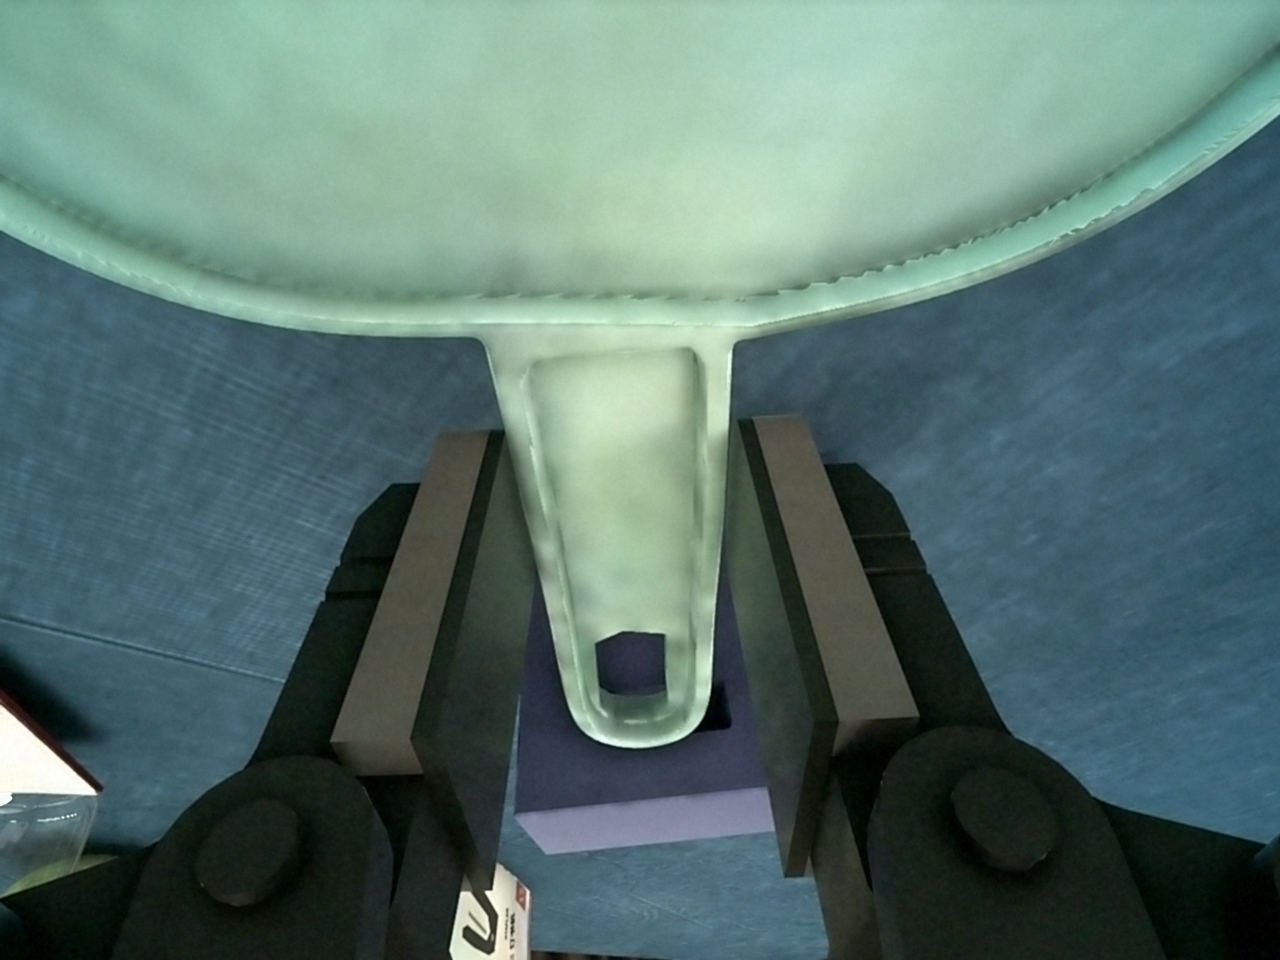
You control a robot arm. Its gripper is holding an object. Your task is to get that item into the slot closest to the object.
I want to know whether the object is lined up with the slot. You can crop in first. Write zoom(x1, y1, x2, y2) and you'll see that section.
zoom(350, 350, 880, 880)
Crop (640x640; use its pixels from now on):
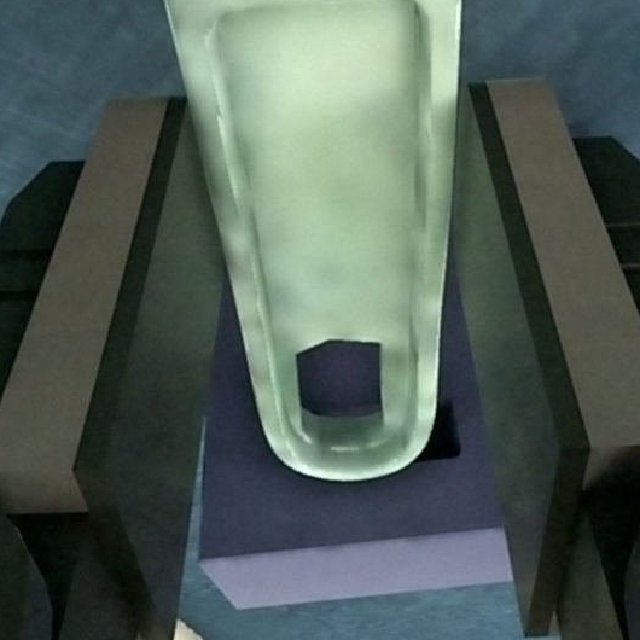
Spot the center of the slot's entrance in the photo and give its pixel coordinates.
[379, 434]
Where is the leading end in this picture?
[351, 454]
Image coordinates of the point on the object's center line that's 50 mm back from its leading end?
[328, 207]
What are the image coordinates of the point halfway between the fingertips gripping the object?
[335, 220]
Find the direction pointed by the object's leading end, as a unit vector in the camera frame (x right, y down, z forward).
[0.05, 0.72, 0.70]
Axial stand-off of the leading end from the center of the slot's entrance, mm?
2.1 mm
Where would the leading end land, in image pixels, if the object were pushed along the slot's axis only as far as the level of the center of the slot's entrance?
[353, 460]
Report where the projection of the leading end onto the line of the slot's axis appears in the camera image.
[377, 428]
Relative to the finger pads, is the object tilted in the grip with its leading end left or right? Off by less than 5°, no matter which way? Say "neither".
neither
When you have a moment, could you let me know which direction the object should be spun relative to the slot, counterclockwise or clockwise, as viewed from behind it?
Counterclockwise
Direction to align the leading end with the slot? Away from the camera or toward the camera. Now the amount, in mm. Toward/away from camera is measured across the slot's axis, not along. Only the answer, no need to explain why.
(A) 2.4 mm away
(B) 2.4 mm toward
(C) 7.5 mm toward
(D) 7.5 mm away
A
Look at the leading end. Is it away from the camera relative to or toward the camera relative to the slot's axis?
Toward
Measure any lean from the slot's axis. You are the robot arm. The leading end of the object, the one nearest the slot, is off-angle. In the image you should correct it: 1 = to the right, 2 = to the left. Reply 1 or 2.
1
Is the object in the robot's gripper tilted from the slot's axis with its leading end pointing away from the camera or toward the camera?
Toward
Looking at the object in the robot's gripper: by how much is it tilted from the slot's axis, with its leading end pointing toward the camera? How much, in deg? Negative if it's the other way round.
3
